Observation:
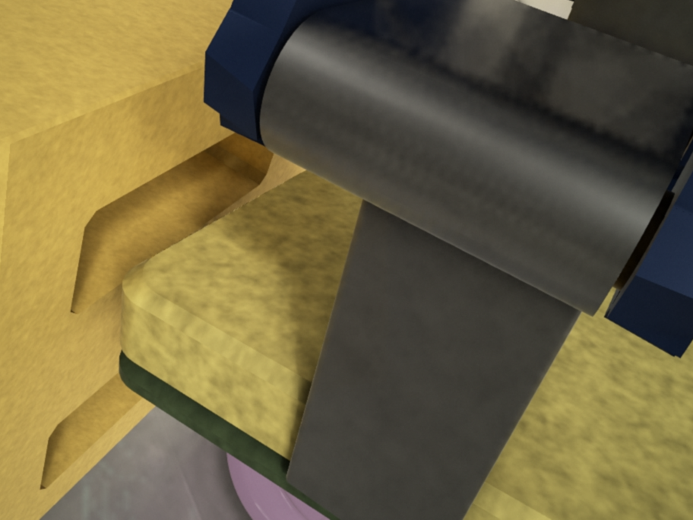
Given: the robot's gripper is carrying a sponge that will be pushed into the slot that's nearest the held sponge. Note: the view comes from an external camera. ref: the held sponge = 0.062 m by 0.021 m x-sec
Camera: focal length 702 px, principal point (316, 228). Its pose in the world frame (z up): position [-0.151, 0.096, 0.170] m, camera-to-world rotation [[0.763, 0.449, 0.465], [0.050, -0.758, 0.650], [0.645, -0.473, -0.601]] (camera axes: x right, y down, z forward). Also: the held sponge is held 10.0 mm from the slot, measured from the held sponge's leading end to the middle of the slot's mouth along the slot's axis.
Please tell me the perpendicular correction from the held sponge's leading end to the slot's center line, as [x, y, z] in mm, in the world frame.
[-0.9, 3.4, 5.5]

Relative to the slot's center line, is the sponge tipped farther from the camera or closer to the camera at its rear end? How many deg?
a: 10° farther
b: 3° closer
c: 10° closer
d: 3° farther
c

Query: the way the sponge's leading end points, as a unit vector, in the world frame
[-0.65, 0.50, -0.58]

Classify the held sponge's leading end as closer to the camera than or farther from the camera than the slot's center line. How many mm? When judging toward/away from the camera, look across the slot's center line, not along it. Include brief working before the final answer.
Leading end at (224, 251), slot at (196, 194)
Gap along the axis ≈ 10.0 mm
Pushed straight in, it lands at (182, 224)
Its miss has a component of 4.0 px farther from the camera
Scale that way ≈ 1.94 px/mm
Offset = 4.0 / 1.94 = 2.1 mm
=> farther, 2.1 mm

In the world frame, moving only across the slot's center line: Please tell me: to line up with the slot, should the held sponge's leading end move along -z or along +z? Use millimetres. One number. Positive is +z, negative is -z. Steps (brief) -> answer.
Move down in the image ≈ -6.2 mm, along [-0.06, -0.72, -0.70]
Move farther from the camera ≈ -2.1 mm, along [0.64, 0.51, -0.58]
z: -6.2 × -0.7 + -2.1 × -0.58 = 5.6 mm
=> 5.6

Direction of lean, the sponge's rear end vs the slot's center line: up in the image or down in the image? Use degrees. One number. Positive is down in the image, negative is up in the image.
-5

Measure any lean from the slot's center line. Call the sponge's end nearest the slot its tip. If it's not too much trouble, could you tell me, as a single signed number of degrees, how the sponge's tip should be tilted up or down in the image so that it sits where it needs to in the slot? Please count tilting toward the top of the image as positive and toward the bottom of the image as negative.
+5°

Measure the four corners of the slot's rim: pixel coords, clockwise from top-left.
(86, 216), (292, 100), (264, 181), (68, 320)

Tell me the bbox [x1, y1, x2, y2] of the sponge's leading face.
[111, 160, 311, 367]

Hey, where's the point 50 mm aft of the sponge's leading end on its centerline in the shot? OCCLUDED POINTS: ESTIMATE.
(467, 377)

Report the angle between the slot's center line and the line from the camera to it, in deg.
68°

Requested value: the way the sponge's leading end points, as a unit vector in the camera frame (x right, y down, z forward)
[-0.84, -0.40, 0.37]

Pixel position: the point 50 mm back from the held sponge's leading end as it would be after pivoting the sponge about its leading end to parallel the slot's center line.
(457, 398)

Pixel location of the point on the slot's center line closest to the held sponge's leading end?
(239, 221)
